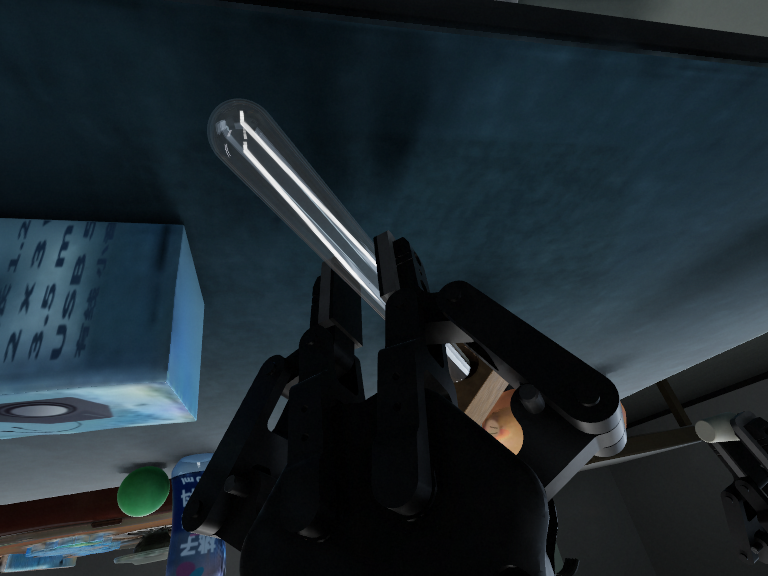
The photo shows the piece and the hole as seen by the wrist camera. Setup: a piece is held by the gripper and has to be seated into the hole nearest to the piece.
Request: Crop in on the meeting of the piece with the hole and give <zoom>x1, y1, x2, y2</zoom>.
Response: <zoom>420, 330, 520, 430</zoom>
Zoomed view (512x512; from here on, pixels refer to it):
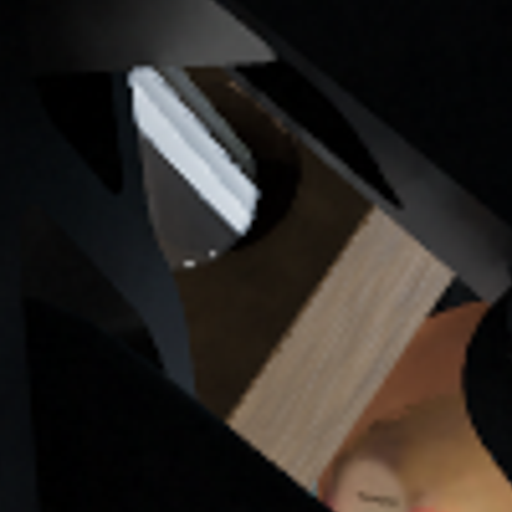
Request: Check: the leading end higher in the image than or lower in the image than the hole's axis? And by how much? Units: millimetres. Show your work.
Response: Leading end at (181,194), hole at (212,166)
Gap along the axis ≈ 14.2 mm
Pushed straight in, it lands at (204,221)
Its miss has a component of 54.2 px down in the image
Scale that way ≈ 7.41 px/mm
Offset = 54.2 / 7.41 = 7.3 mm
=> 7.3 mm lower
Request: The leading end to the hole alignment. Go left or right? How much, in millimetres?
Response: 1.7 mm right
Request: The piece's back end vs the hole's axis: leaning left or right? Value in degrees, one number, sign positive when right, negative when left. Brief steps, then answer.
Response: Leading end at (181,194)
10 mm back along its center line: (154,164)
If it were straight, that would be at (163,172)
The difference has a component of 8.5 px left
At about 8.08 px/mm, that's 8.5 / 8.08 = 1.1 mm
Its back end leans asin(1.1 / 10) = 6° that way, so its leading end points right
=> -6
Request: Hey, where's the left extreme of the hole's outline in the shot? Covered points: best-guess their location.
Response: (126,175)
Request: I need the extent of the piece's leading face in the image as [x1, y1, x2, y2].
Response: [107, 120, 258, 270]
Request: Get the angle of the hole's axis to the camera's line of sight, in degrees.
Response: 19
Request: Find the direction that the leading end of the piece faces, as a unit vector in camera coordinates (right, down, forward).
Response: [0.46, 0.51, 0.73]
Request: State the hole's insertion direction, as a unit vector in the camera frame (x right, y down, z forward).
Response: [0.37, 0.43, 0.83]
